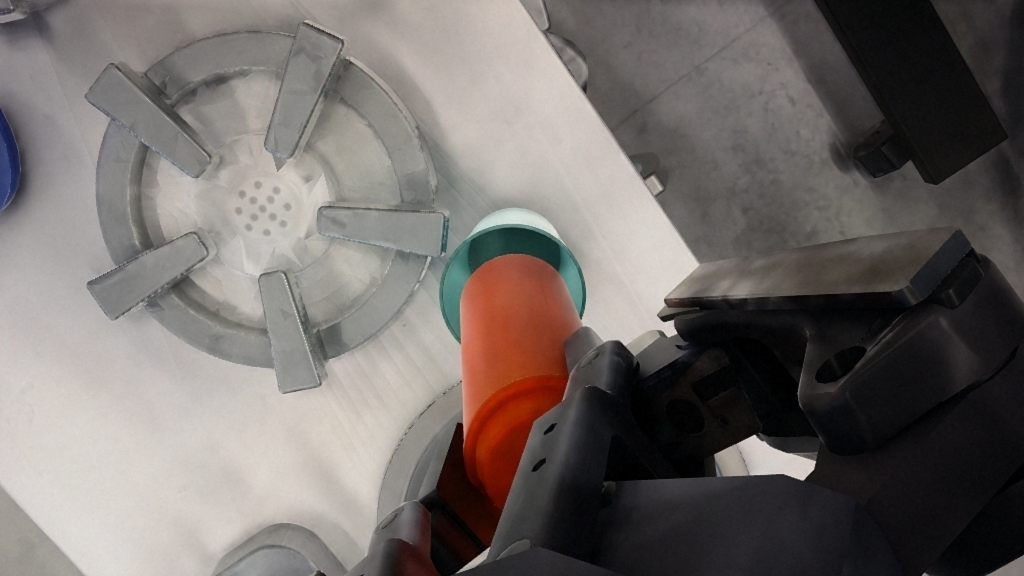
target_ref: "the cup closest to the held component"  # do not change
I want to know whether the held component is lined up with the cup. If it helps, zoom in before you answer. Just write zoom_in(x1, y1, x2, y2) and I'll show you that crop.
zoom_in(370, 190, 650, 470)
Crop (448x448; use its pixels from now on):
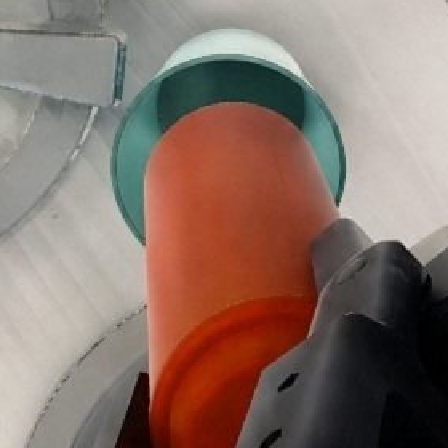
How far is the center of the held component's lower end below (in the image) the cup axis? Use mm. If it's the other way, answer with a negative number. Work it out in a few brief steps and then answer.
Leading end at [231, 183], cup at [228, 170]
Gap along the axis ≈ 11.0 mm
Pushed straight in, it lands at [232, 169]
Its miss has a component of 1.1 px toward the top of the picture
Scale that way ≈ 4.84 px/mm
Offset = 1.1 / 4.84 = 0.2 mm
Answer: -0.2
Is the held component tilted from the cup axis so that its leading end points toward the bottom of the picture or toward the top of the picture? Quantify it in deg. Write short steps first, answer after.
Leading end at [231, 183]
50 mm back along its center line: [257, 302]
If it were straight, that would be at [228, 265]
The difference has a component of 37.1 px toward the bottom of the picture
At about 6.15 px/mm, that's 37.1 / 6.15 = 6.0 mm
Its back end leans asin(6.0 / 50) = 7° that way, so its leading end points toward the top of the picture
Answer: Up, 7 degrees
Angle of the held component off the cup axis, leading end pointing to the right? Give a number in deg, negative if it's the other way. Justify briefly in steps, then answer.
Leading end at [231, 183]
50 mm back along its center line: [257, 302]
If it were straight, that would be at [228, 265]
The difference has a component of 28.6 px to the right
At about 6.48 px/mm, that's 28.6 / 6.48 = 4.4 mm
Its back end leans asin(4.4 / 50) = 5° that way, so its leading end points to the left
Answer: -5
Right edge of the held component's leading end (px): [318, 180]
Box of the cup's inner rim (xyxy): [116, 60, 339, 276]
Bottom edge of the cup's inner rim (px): [228, 277]
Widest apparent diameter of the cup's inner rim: 224 px
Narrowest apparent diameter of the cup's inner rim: 215 px
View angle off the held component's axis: 22 degrees
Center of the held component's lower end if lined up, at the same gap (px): [227, 184]
